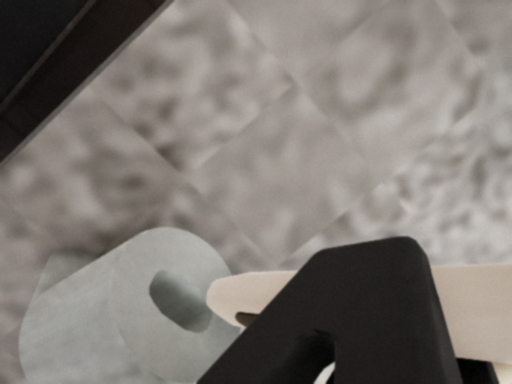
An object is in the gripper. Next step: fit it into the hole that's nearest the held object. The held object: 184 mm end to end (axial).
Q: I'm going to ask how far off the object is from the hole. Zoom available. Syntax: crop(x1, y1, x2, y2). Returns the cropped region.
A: crop(110, 204, 290, 384)
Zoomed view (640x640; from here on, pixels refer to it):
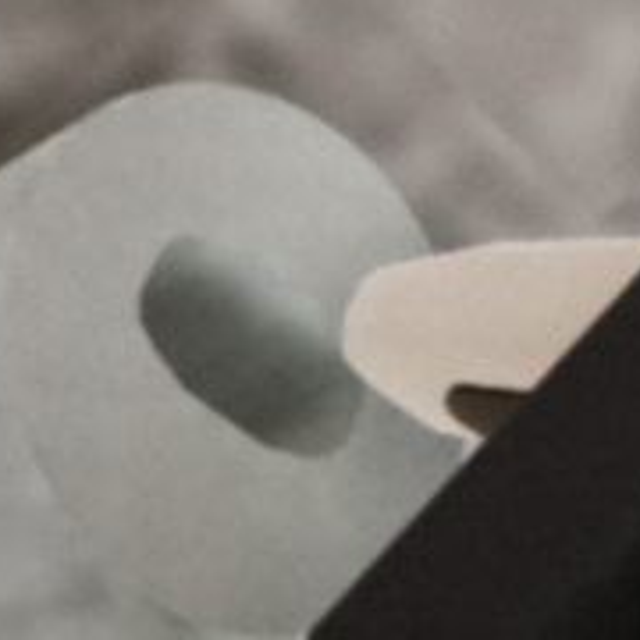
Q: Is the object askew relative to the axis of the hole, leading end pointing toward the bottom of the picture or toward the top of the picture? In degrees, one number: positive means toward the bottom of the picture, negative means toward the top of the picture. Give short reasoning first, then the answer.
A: Leading end at (375, 349)
10 mm back along its center line: (520, 355)
If it were straight, that would be at (516, 293)
The difference has a component of 58.5 px toward the bottom of the picture
At about 22.96 px/mm, that's 58.5 / 22.96 = 2.5 mm
Its rear end leans asin(2.5 / 10) = 14° that way, so its leading end points toward the top of the picture
Answer: -14
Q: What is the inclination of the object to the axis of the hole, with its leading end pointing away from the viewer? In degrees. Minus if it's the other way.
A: 5
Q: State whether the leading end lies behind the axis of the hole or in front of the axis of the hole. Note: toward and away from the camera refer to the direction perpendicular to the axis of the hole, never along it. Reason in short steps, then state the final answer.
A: Leading end at (375, 349), hole at (255, 347)
Gap along the axis ≈ 7.1 mm
Pushed straight in, it lands at (287, 385)
Its miss has a component of 15.7 px away from the viewer
Scale that way ≈ 15.96 px/mm
Offset = 15.7 / 15.96 = 1.0 mm
Answer: Behind
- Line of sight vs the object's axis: 39°
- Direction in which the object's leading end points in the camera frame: [-0.69, 0.11, 0.72]
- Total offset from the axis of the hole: 2.5 mm
